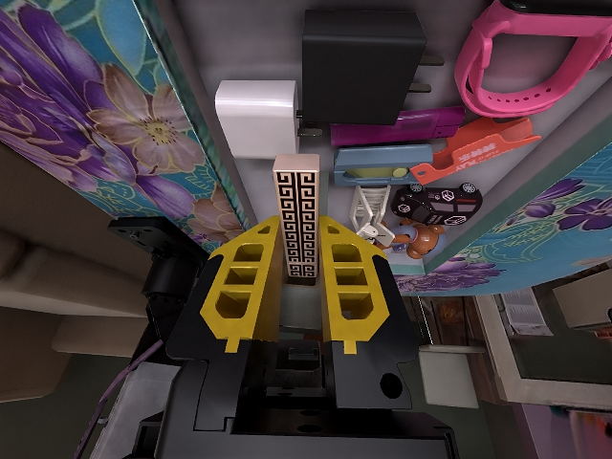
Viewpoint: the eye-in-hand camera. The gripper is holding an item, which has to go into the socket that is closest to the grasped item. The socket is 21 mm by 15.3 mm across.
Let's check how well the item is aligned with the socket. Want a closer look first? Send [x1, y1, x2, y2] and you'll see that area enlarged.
[210, 170, 350, 310]
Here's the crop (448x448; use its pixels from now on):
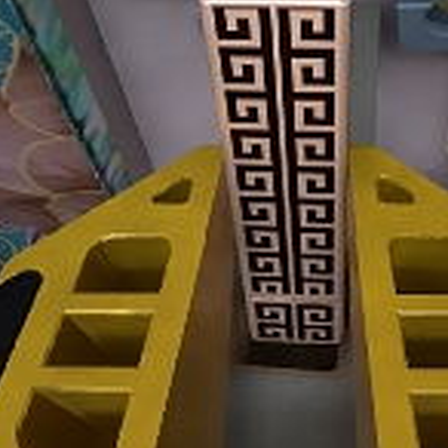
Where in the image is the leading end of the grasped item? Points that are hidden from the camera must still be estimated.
(297, 318)
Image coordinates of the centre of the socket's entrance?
(288, 331)
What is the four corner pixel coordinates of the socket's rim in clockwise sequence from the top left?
(242, 293), (341, 300), (337, 372), (233, 364)
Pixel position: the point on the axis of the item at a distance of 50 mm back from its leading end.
(286, 144)
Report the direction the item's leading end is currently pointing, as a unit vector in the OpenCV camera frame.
[0.02, 0.66, 0.75]
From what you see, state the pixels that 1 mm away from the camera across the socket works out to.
4.7
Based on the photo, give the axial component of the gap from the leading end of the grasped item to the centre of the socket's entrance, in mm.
3.2 mm
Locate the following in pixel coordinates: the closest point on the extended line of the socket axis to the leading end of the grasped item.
(287, 326)
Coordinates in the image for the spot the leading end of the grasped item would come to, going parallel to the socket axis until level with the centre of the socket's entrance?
(298, 323)
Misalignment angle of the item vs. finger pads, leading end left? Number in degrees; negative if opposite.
0
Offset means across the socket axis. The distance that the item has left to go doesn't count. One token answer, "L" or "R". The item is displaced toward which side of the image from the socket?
R
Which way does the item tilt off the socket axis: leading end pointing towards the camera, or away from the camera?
Towards
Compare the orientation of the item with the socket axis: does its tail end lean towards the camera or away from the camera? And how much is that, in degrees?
Away, 12°
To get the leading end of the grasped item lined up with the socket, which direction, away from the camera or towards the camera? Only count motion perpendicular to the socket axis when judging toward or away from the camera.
Towards
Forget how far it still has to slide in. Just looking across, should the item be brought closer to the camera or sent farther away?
closer
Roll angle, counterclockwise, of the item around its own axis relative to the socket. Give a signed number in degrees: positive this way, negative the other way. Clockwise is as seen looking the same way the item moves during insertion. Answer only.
+2
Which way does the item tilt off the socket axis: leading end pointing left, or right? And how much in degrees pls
Left, 1°
